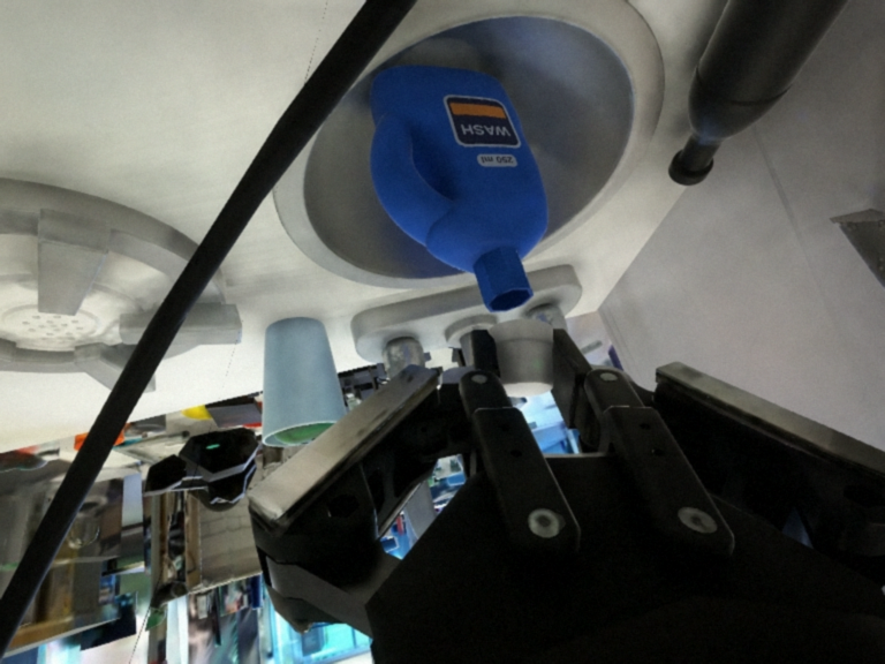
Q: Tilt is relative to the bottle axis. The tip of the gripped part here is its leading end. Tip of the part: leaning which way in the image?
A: Right
